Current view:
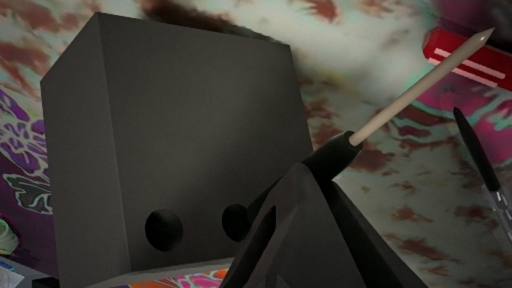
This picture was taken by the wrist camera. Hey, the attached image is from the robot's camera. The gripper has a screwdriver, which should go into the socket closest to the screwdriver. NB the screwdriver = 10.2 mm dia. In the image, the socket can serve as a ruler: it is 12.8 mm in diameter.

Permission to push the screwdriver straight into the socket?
No. Tilt the screwdriver's tail end 12° toward the bottom of the picture and 3° further from the camera, pivoting on its leading end. Move the screwdriver 1.7 mm further from the camera. Then slide it straight in.
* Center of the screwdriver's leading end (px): (257, 218)
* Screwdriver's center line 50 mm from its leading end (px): (355, 139)
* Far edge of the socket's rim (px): (252, 217)
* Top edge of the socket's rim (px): (231, 204)
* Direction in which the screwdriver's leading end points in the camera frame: [-0.48, 0.49, 0.73]
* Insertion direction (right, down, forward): [-0.60, 0.31, 0.73]
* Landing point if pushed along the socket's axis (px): (234, 226)
